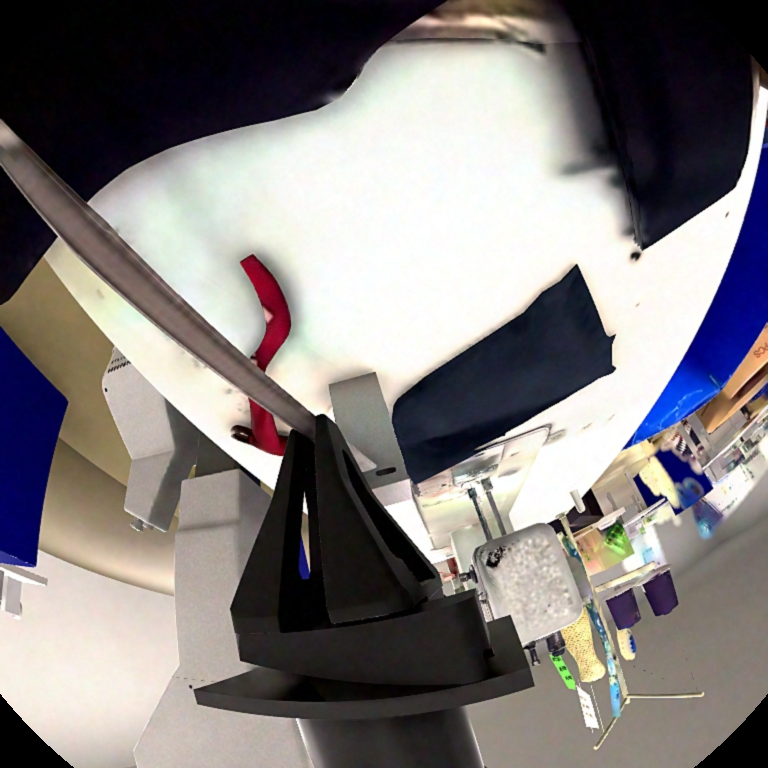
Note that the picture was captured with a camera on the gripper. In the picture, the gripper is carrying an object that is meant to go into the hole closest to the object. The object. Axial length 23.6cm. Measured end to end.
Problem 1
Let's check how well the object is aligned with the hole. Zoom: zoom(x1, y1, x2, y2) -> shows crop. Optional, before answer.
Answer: zoom(310, 420, 410, 520)
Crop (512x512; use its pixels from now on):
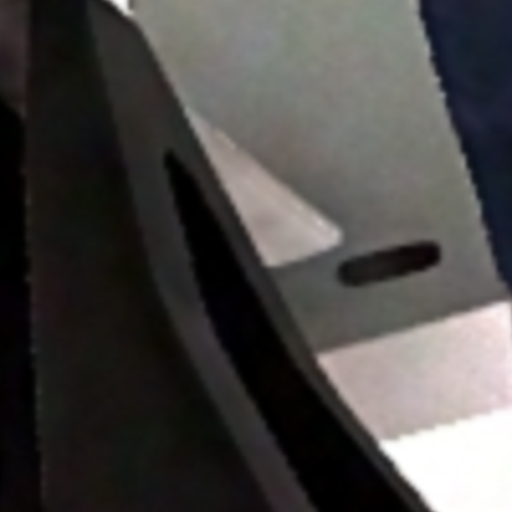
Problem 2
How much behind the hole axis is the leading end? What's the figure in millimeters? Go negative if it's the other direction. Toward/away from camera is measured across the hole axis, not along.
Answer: -0.5
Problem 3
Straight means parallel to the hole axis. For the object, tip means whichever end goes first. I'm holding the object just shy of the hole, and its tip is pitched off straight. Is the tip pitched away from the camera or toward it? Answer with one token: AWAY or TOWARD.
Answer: AWAY
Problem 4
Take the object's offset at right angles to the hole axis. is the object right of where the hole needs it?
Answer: no
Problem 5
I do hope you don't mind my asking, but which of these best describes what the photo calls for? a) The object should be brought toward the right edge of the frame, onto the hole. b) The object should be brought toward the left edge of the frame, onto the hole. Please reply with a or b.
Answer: a
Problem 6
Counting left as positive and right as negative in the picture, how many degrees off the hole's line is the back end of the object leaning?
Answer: 12°
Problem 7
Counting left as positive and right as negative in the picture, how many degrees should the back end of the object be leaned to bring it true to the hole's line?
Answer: -12°
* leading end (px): [300, 250]
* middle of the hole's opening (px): [388, 263]
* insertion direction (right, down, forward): [0.13, 0.63, 0.77]
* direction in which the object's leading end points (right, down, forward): [0.28, 0.45, 0.85]
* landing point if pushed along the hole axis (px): [316, 291]
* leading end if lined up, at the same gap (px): [376, 221]
